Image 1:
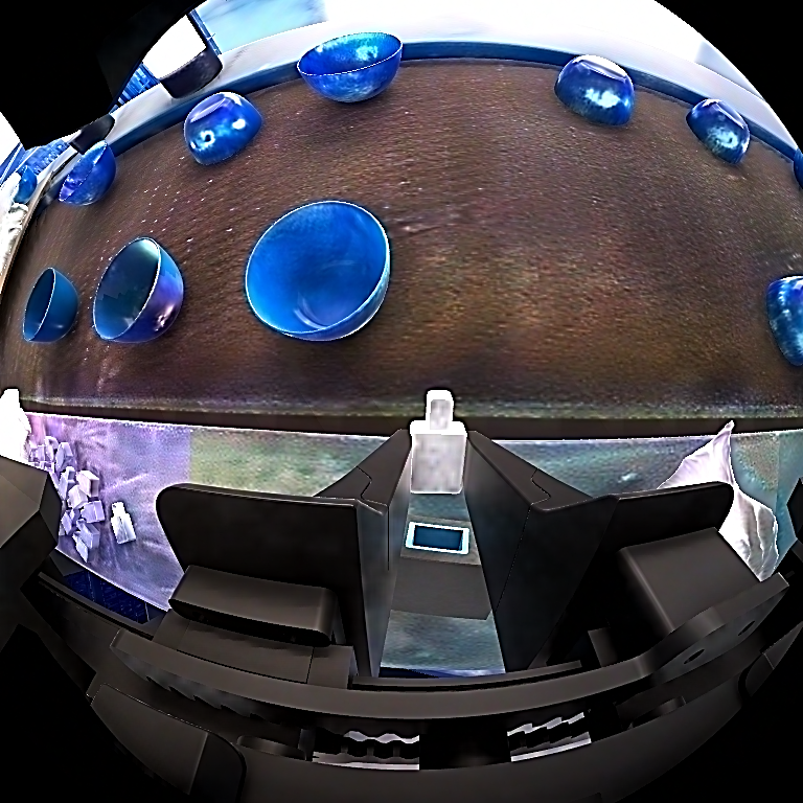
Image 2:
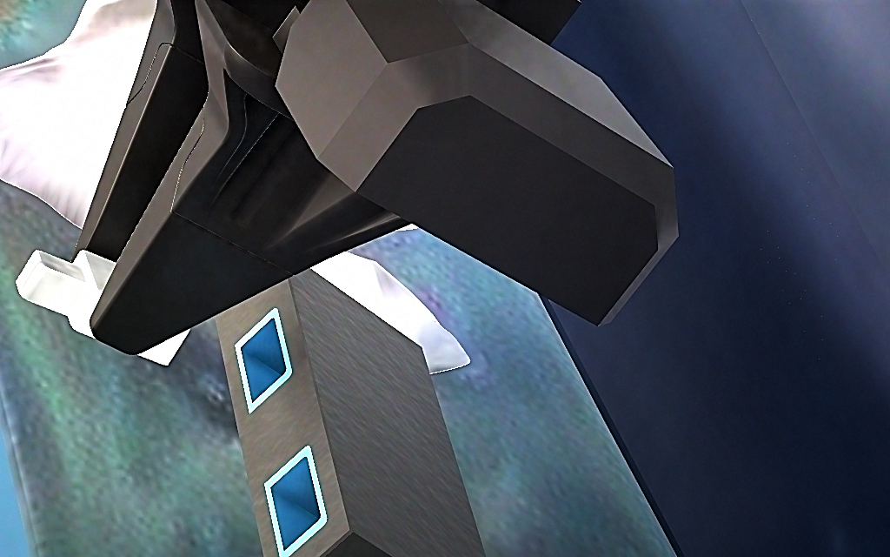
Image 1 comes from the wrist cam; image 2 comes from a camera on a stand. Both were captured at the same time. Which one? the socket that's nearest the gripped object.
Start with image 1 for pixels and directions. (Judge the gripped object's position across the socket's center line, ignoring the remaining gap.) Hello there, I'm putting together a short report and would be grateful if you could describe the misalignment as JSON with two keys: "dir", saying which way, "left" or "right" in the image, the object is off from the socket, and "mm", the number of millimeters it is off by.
{"dir": "left", "mm": 4}
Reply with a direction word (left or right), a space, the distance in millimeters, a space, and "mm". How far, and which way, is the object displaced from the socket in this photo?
left 4 mm
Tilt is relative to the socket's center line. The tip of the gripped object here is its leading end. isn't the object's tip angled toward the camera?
yes
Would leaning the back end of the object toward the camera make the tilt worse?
No
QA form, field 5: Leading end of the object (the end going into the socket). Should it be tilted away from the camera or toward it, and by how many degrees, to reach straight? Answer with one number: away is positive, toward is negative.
11°
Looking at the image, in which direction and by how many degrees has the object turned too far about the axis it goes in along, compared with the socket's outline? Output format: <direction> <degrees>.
counterclockwise 7
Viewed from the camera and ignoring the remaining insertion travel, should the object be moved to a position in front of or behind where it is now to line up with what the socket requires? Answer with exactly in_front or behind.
in_front
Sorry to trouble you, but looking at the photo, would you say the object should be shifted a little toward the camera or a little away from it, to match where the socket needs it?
toward
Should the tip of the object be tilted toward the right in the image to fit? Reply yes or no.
no
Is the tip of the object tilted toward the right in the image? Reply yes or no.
yes
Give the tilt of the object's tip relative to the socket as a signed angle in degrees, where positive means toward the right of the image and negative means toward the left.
+3°
